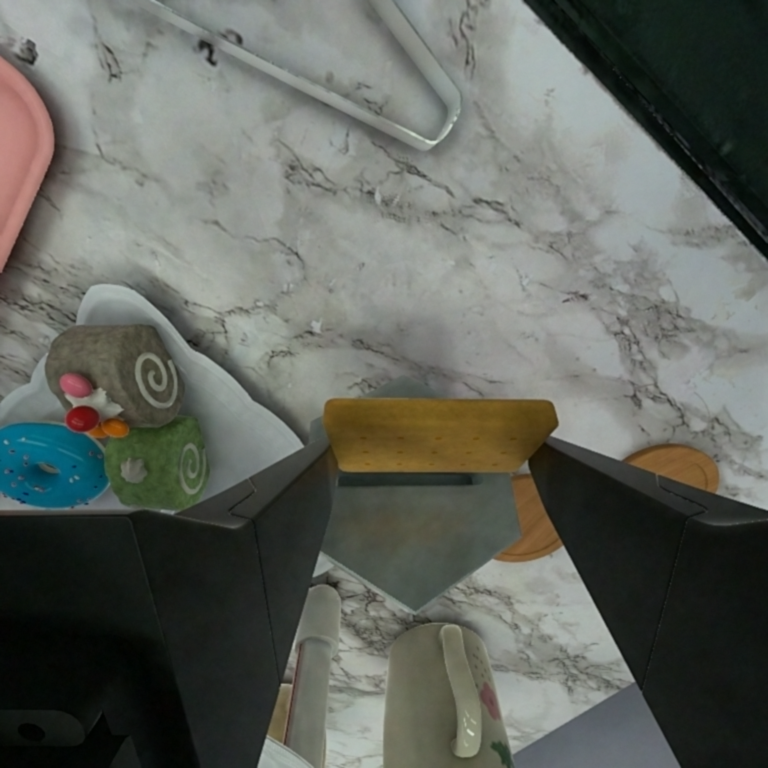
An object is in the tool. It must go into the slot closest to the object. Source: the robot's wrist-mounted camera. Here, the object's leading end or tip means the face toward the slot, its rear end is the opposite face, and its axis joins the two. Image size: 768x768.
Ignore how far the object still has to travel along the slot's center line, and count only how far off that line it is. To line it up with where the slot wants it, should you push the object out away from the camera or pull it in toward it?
Push out
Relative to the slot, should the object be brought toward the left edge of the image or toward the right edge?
It should be brought toward the left edge.
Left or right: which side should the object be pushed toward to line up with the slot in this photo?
left
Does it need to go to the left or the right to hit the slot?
left
